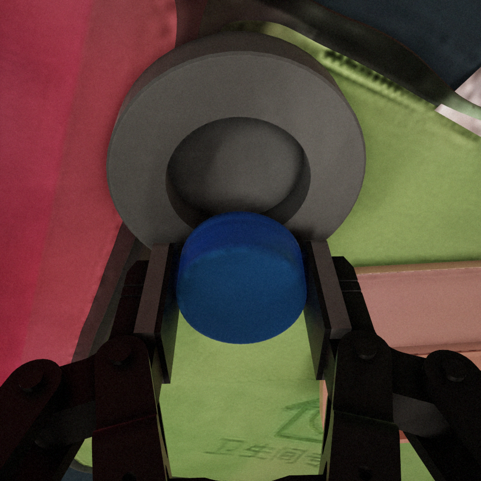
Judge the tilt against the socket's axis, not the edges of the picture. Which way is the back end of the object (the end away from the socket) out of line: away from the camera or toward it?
Toward it
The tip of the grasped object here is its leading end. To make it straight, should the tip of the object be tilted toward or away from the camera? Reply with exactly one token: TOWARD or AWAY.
TOWARD
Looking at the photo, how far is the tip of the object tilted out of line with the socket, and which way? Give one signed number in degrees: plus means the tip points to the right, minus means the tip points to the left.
3°
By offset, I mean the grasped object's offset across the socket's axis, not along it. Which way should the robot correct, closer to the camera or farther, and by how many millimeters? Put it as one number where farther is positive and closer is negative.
-28.6 mm
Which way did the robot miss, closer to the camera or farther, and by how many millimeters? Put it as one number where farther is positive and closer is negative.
+28.6 mm
